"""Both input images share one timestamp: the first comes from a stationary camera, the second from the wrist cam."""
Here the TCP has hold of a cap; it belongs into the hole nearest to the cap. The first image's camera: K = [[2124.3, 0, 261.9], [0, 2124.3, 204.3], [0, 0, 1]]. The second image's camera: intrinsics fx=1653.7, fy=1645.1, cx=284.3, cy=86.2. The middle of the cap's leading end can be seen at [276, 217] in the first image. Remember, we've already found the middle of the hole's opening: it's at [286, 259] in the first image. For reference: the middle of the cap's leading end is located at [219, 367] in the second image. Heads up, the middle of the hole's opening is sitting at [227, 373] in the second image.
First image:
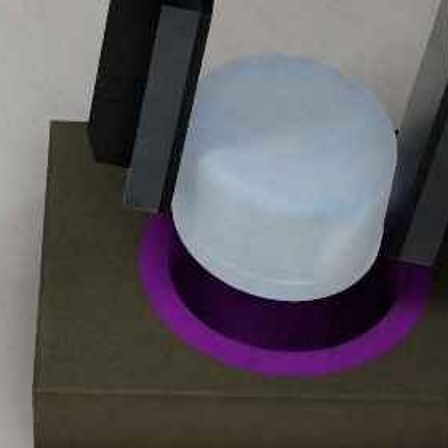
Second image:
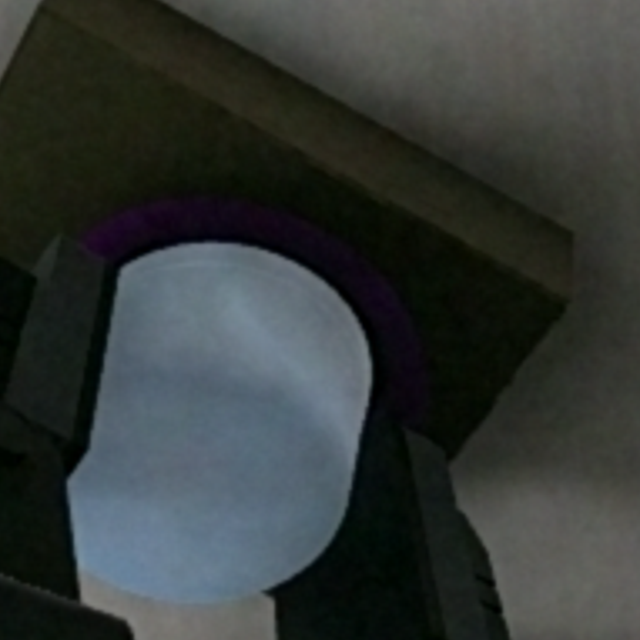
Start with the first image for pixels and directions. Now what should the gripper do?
Swing the cap's back end 8° left, pivoting on its leading end. Move the cap 0.21 cm right and 0.36 cm closer to the camera. Then slide it straight in.
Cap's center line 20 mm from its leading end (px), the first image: [304, 128]
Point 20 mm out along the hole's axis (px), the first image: [295, 170]
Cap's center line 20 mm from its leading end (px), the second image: [199, 494]
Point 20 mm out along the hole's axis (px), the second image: [186, 483]
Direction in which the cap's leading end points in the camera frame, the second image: [0.06, -0.46, 0.89]
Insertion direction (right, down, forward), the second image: [0.17, -0.39, 0.91]
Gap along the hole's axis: 0.53 cm
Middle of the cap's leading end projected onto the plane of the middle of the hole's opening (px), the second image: [229, 341]
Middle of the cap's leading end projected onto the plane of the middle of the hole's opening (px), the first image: [274, 240]
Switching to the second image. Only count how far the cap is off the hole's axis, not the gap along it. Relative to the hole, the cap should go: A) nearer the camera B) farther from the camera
B
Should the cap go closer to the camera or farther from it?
Farther
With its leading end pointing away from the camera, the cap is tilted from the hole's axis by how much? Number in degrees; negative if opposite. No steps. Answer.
-2
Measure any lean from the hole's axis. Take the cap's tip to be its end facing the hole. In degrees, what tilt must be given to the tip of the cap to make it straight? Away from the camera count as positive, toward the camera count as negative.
+2°
